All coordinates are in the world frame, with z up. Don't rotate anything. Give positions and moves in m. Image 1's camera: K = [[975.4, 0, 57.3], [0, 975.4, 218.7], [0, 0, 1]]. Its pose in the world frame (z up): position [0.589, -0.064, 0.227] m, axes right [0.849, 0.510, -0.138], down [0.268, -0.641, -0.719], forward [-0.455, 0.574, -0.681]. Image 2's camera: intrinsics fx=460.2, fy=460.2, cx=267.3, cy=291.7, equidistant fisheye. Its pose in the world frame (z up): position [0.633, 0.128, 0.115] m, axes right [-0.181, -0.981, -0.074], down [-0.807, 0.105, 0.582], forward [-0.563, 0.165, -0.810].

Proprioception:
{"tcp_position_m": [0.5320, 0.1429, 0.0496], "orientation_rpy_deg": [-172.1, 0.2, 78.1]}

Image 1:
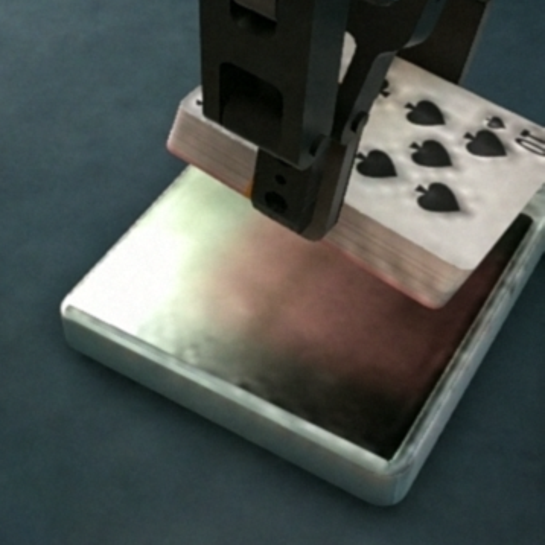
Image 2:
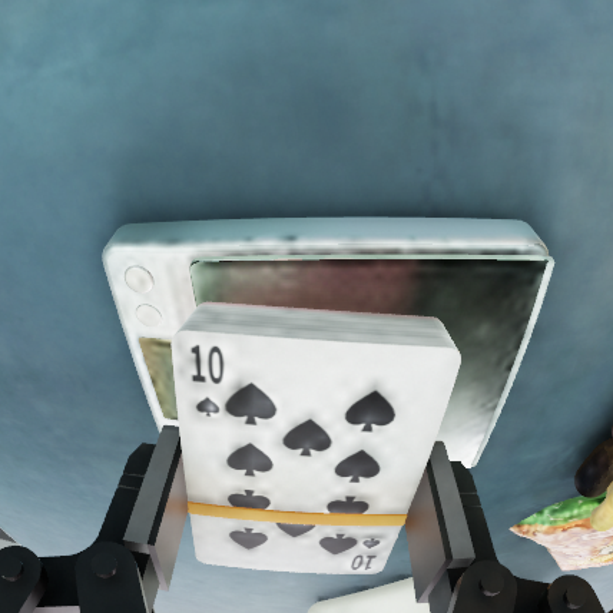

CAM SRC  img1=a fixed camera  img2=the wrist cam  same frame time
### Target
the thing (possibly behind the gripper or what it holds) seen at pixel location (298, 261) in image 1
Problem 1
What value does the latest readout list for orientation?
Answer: [-172.1, 0.2, 78.1]

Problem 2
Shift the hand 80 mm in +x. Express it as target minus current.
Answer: [0.0800, 0.0000, 0.0000]
